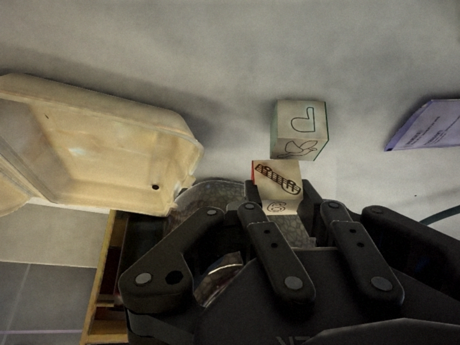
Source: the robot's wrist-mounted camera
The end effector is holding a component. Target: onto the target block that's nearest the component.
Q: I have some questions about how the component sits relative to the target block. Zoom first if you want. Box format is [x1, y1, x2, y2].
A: [200, 100, 380, 280]
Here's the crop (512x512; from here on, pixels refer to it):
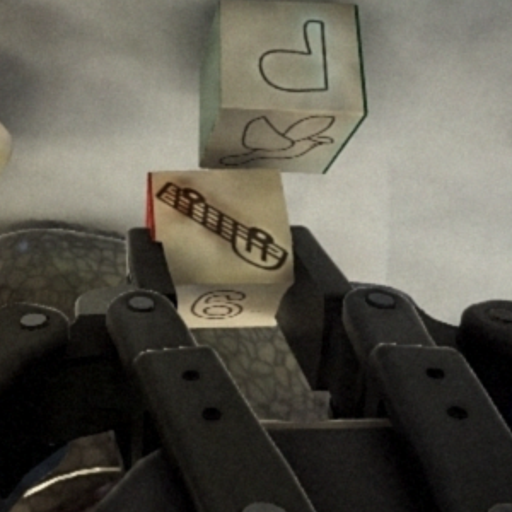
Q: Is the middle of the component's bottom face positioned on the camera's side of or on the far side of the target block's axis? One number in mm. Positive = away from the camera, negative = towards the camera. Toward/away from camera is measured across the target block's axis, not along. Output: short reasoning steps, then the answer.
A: Leading end at (207, 198), target block at (276, 144)
Gap along the axis ≈ 6.1 mm
Pushed straight on, it lands at (207, 176)
Its miss has a component of 28.9 px away from the camera
Scale that way ≈ 1.86 px/mm
Offset = 28.9 / 1.86 = 15.5 mm
So: 15.5
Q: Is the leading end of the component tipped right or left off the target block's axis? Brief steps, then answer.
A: Leading end at (207, 198)
20 mm back along its center line: (214, 272)
If it were straight, that would be at (209, 274)
The difference has a component of 6.0 px right
At about 4.25 px/mm, that's 6.0 / 4.25 = 1.4 mm
Its rear end leans asin(1.4 / 20) = 4° that way, so its leading end points left
So: Left
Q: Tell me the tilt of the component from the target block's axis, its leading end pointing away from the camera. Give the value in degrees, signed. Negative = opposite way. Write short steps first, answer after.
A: If it were straight, the component would be seen about 66° from end-on
It's seen about 62° from end-on
Its rear end leans 66 - 62 = 4° towards the camera, so its leading end points away from the camera
So: 4
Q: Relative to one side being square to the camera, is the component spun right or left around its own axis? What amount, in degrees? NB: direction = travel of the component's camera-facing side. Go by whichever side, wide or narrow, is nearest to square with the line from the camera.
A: 7 degrees right
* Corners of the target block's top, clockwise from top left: (219, 106), (369, 114), (324, 175), (197, 169)
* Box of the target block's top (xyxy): [197, 106, 369, 175]
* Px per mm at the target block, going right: 4.5
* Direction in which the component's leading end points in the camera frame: [0.00, -0.88, 0.47]
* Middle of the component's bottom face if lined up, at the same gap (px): (277, 168)
